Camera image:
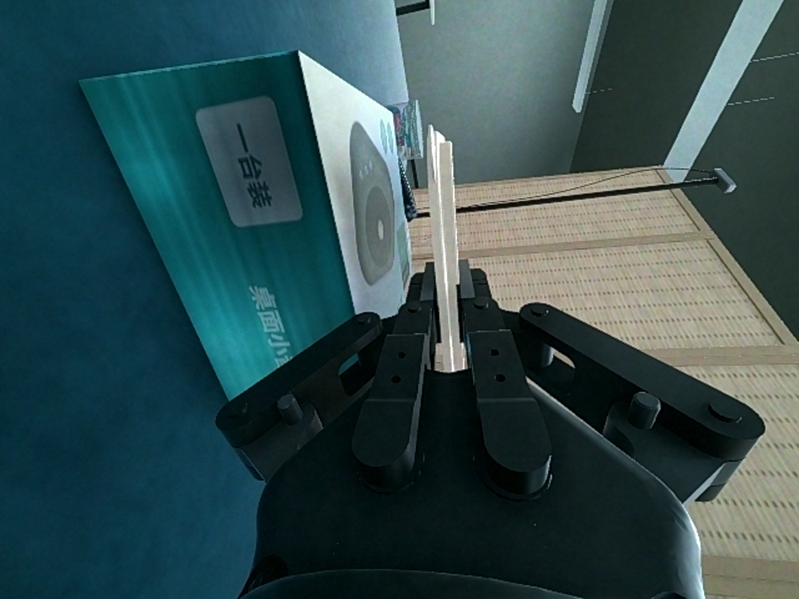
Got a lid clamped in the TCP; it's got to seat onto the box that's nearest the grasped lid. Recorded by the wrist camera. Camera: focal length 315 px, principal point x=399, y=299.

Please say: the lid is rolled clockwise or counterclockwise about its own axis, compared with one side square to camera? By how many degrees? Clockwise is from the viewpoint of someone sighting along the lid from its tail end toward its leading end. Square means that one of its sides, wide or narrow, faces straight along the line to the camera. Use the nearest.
16° counterclockwise

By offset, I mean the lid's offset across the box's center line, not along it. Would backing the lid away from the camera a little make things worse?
Yes

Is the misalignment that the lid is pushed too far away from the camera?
Yes

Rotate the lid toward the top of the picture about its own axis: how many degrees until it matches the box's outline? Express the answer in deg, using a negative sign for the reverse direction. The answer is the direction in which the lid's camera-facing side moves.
0

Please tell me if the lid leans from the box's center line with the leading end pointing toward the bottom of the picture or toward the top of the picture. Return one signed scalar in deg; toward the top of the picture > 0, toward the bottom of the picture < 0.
0
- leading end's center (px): x=443, y=242
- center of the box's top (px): x=388, y=242
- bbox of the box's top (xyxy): [298, 48, 415, 441]
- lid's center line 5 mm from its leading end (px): x=451, y=242
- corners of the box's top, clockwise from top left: x=298, y=48, x=391, y=108, x=415, y=301, x=383, y=441
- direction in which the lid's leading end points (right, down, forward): [-0.98, 0.06, 0.19]
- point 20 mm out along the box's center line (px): x=419, y=239
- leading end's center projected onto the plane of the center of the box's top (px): x=393, y=247
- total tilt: 0°
